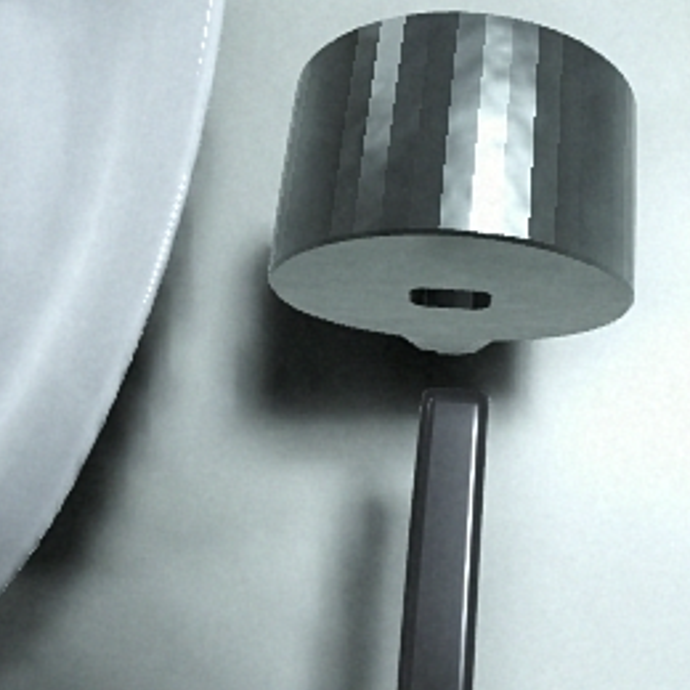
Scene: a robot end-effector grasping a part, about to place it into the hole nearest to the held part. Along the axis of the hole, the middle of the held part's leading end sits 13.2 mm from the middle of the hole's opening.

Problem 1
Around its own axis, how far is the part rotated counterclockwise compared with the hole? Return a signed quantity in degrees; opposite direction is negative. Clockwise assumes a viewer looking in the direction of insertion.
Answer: 1.0

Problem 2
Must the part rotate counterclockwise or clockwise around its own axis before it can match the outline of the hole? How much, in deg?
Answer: clockwise, 1.0°

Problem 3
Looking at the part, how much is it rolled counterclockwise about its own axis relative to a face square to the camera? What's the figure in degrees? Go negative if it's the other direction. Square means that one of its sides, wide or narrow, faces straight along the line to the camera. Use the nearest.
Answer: 0.7

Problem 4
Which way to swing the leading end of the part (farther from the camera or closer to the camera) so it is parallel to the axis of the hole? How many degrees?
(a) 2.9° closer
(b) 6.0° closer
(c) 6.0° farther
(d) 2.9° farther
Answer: b

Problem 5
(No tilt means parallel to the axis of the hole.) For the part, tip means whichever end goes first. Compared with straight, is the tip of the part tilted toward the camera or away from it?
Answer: The tip is tilted 6.0° away from the camera.

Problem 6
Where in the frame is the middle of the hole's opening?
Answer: [450, 299]

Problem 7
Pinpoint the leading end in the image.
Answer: [456, 389]

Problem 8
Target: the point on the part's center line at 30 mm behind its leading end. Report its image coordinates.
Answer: [439, 612]

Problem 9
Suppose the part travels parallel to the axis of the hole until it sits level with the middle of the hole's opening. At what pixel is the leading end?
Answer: [462, 296]

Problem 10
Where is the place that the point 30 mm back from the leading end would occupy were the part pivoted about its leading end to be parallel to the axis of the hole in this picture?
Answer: [444, 610]

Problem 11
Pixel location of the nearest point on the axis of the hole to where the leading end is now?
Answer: [444, 390]
